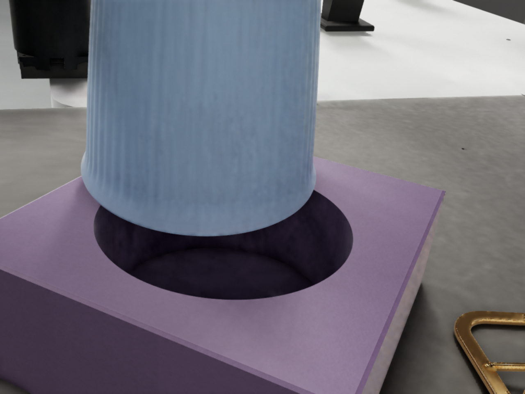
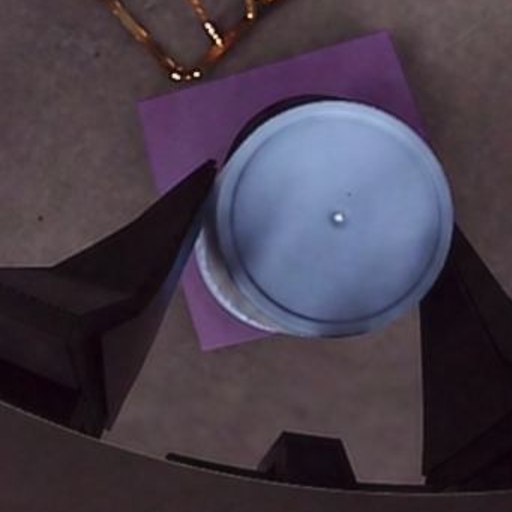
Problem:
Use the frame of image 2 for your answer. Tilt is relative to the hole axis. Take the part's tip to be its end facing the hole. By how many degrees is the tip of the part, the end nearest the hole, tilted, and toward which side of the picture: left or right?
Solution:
5° to the left
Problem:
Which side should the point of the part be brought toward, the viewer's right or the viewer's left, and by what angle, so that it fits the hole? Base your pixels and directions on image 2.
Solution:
The viewer's right, 5°
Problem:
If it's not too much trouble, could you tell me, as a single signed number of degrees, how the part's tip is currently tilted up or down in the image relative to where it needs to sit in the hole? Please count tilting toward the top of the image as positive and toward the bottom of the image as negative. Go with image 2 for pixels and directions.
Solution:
-5°
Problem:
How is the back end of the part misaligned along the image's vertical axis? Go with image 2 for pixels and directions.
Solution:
Tilted up
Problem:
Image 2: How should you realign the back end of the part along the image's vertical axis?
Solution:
Tilt it down
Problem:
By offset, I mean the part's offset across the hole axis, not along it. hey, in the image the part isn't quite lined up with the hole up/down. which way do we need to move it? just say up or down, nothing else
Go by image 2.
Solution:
up
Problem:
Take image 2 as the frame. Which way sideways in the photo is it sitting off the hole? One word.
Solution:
left
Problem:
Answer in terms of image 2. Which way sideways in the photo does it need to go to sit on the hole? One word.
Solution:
right
